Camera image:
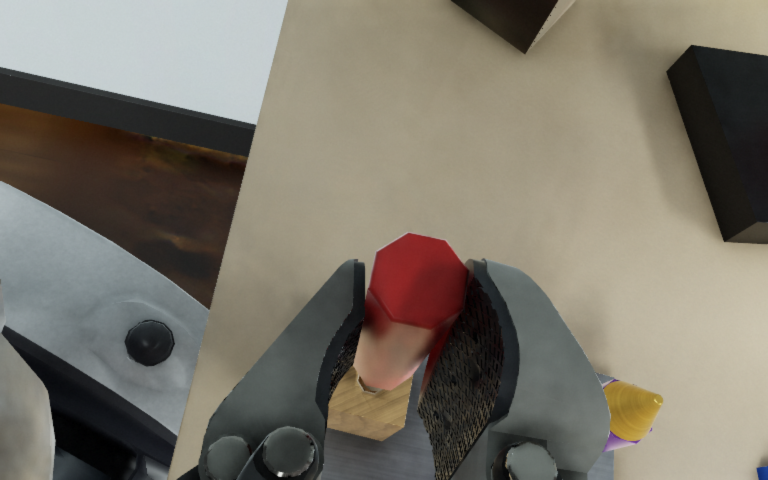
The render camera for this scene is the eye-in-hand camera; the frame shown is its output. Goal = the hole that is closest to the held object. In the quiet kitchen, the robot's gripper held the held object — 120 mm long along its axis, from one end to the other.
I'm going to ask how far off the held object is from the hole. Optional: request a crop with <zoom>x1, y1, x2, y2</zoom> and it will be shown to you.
<zoom>330, 340, 430, 440</zoom>
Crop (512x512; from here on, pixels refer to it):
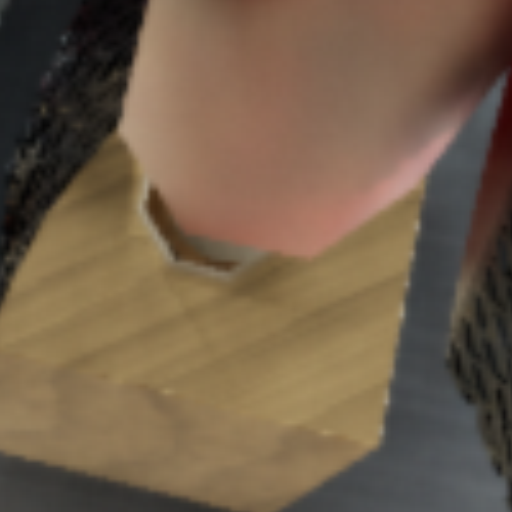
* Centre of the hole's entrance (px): (220,192)
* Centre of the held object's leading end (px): (228,201)
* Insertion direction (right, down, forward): [-0.23, 0.44, 0.87]
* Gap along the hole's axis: 5.0 mm
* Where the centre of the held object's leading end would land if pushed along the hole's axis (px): (213,217)
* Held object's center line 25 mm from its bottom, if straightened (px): (312,109)
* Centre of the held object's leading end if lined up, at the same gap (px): (235,176)
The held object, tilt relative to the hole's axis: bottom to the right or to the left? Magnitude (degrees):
9 degrees right
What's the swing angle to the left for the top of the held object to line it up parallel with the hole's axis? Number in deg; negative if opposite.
-9
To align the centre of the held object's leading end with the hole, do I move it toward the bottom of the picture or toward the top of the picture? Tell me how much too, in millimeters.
1.9 mm up
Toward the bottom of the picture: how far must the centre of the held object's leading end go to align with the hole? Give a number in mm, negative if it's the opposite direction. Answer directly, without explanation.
-1.9
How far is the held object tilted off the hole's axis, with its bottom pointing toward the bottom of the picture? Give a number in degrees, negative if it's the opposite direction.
-5
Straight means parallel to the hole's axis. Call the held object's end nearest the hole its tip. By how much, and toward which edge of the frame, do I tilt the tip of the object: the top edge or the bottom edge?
5° toward the bottom edge
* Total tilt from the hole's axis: 10 degrees
